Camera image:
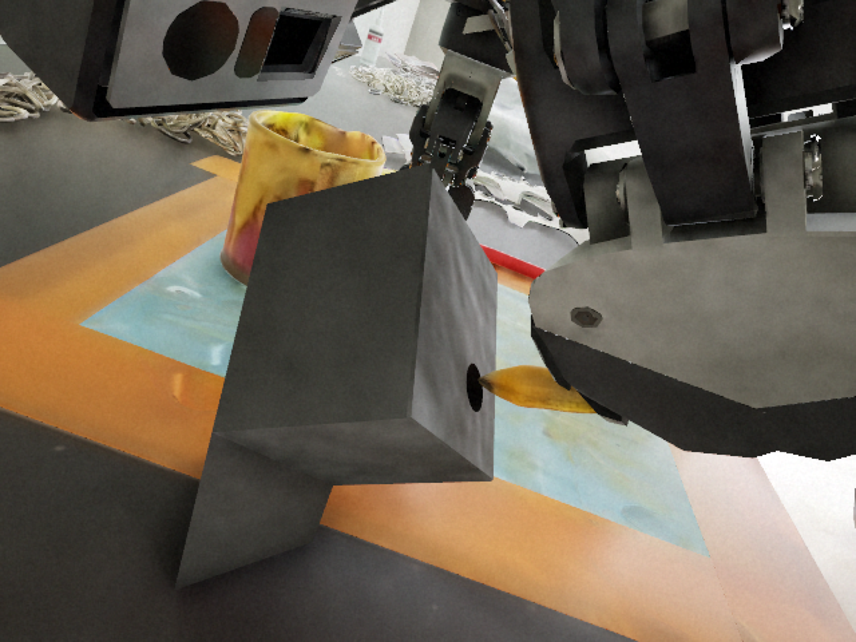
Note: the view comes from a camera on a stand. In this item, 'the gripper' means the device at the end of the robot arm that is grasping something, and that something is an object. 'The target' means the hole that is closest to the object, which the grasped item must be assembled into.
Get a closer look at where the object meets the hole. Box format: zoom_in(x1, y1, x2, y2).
zoom_in(460, 330, 600, 470)
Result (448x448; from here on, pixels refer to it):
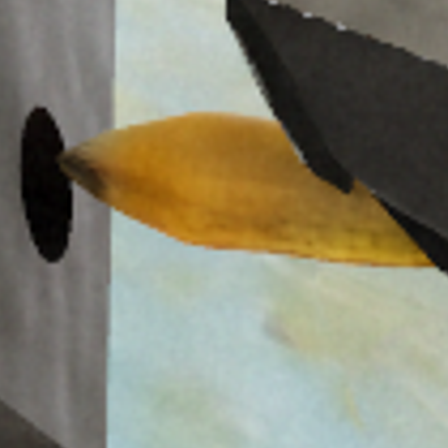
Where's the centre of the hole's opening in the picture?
(46, 184)
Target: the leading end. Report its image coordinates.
(56, 159)
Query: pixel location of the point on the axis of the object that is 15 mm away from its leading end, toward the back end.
(250, 186)
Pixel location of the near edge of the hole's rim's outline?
(20, 187)
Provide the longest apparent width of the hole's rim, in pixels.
158
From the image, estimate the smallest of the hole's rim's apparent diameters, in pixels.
51
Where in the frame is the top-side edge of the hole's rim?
(39, 105)
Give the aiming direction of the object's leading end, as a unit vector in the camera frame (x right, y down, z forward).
[-0.86, -0.07, 0.50]
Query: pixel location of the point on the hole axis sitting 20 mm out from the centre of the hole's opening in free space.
(318, 159)
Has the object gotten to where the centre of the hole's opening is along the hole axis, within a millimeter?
yes
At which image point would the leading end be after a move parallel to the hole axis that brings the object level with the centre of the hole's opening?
(45, 160)
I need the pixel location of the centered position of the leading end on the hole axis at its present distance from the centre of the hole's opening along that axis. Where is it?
(57, 183)
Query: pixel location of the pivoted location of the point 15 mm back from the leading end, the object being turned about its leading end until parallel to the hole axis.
(257, 140)
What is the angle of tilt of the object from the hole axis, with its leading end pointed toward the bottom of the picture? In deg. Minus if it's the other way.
-12
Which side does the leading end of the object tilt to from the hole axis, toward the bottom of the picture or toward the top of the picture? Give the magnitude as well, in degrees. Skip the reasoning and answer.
12 degrees up
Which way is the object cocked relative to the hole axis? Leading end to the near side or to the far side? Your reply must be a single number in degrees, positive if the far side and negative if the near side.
7
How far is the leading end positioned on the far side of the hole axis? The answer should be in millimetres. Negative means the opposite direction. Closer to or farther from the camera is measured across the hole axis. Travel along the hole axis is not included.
0.1
